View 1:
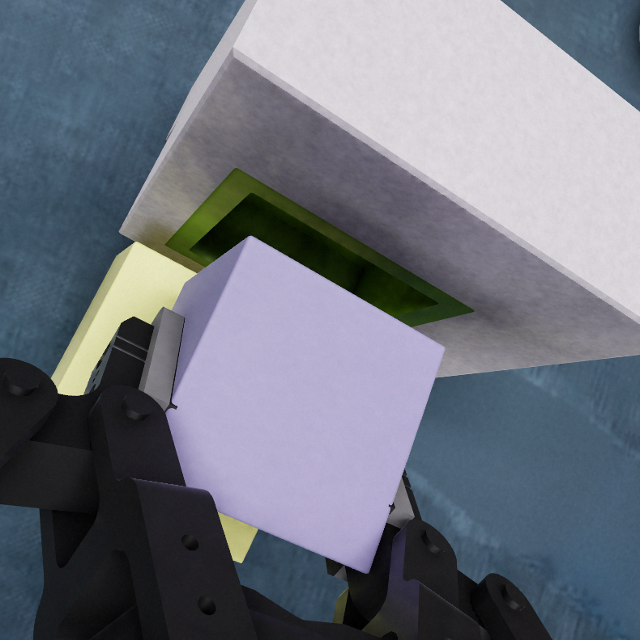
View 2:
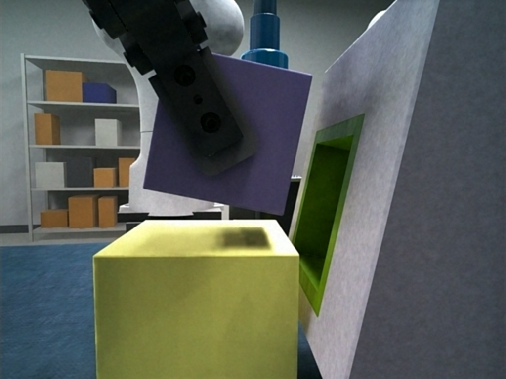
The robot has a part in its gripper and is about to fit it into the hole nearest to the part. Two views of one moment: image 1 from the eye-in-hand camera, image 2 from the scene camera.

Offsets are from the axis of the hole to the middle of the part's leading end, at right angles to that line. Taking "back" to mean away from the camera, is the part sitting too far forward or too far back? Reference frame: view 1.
too far forward
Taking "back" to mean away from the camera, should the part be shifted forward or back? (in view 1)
back
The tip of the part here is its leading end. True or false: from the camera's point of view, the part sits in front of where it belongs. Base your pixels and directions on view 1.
True
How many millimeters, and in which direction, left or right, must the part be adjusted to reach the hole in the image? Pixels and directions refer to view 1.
3.9 mm, left
